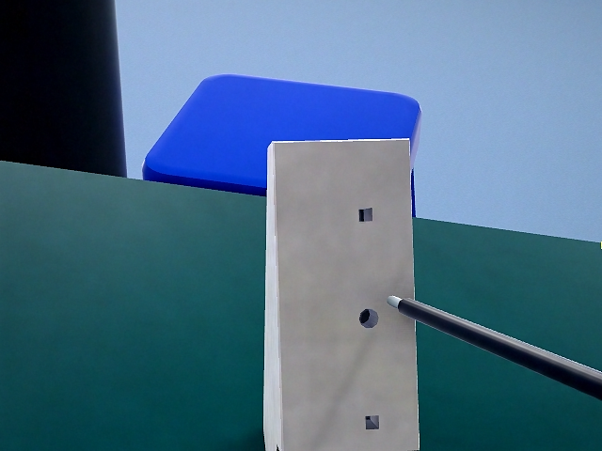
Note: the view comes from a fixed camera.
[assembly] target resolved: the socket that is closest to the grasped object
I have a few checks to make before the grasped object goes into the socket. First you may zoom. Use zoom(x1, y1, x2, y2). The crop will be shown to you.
zoom(330, 270, 430, 370)
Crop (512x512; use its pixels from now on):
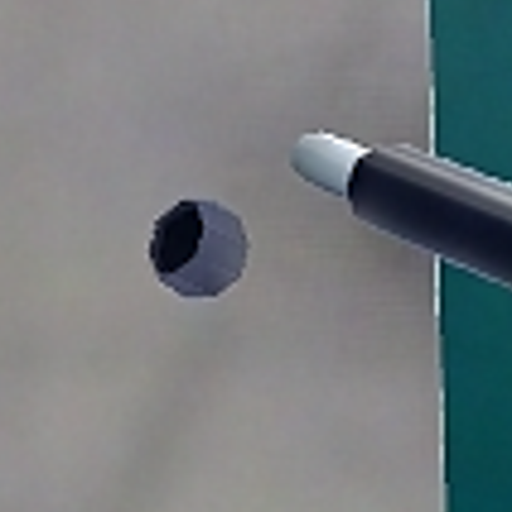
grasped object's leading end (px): [314, 156]
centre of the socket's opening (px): [199, 248]
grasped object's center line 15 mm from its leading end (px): [428, 203]
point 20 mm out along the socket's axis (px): [274, 283]
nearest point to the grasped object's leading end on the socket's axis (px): [208, 252]
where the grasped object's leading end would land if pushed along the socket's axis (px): [303, 153]
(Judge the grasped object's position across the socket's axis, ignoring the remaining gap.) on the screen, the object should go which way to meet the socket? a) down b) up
a
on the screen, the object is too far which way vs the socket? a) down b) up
b
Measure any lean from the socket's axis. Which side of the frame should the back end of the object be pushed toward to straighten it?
Left
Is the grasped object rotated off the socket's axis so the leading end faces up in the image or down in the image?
up
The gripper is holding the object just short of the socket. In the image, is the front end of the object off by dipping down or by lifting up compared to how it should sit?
up
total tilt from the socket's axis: 10°
